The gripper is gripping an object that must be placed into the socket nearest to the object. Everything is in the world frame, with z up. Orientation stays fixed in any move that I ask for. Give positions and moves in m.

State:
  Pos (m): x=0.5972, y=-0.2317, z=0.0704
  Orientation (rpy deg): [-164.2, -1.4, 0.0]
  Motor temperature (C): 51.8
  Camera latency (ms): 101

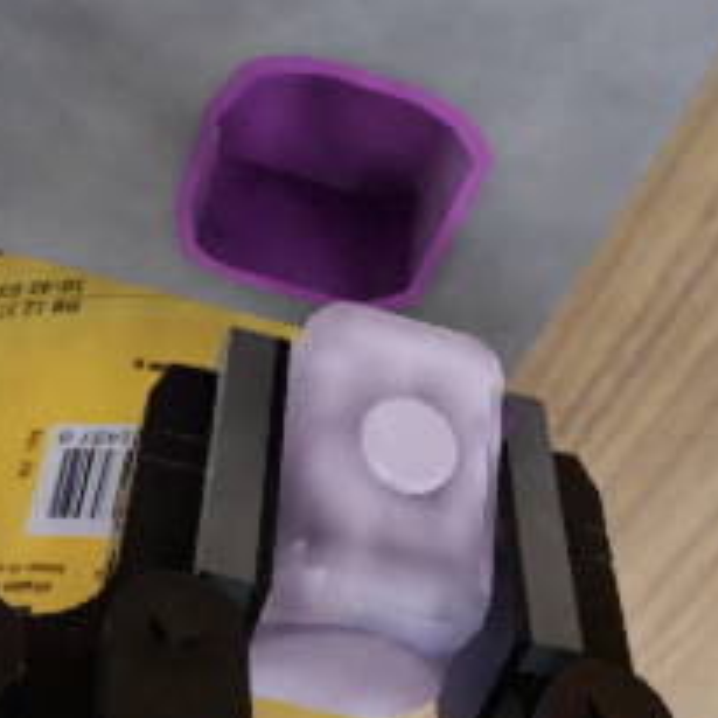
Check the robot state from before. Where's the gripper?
x=0.5972, y=-0.2317, z=0.0704
